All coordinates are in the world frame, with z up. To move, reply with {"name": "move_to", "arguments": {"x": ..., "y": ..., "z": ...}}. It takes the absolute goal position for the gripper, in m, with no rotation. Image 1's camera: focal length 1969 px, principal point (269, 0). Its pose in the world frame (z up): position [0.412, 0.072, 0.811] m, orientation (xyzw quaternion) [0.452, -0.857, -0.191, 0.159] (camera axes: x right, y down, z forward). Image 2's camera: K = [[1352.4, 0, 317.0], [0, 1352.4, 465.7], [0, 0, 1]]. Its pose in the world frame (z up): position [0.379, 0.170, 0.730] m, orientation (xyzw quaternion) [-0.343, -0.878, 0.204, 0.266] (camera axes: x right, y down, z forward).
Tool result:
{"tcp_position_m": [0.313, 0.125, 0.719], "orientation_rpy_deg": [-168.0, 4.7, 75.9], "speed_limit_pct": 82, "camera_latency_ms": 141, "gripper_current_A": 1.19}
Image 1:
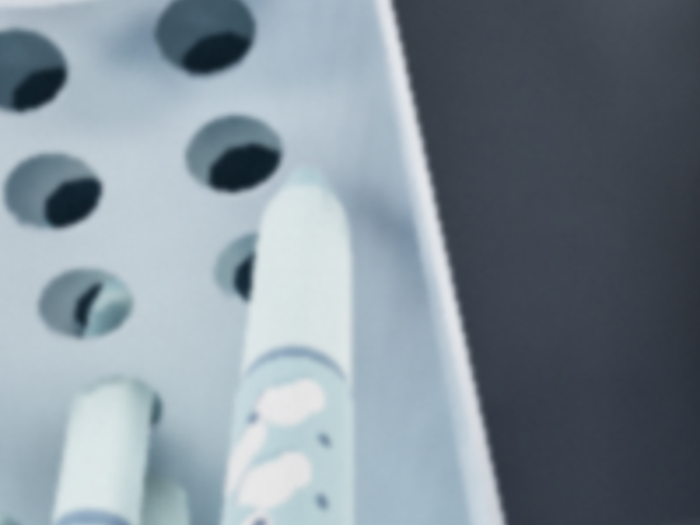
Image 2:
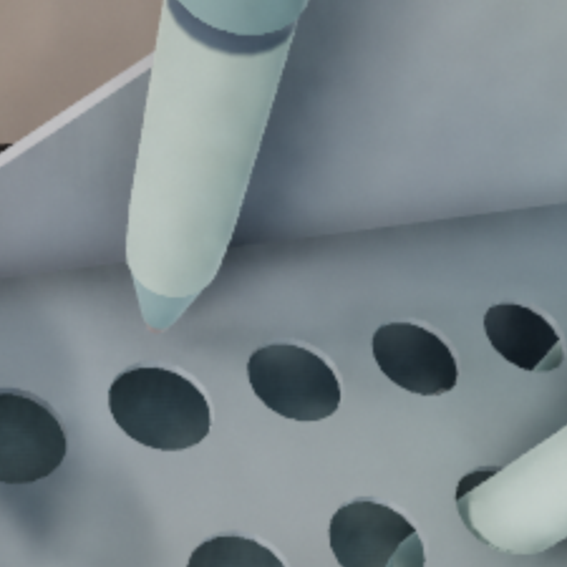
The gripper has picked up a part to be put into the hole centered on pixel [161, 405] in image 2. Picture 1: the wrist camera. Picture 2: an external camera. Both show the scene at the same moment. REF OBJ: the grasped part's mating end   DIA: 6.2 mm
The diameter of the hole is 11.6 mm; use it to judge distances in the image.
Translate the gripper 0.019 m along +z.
{"name": "move_to", "arguments": {"x": 0.313, "y": 0.125, "z": 0.738}}
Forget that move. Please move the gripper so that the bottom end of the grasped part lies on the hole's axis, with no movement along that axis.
{"name": "move_to", "arguments": {"x": 0.318, "y": 0.132, "z": 0.719}}
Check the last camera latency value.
141 ms
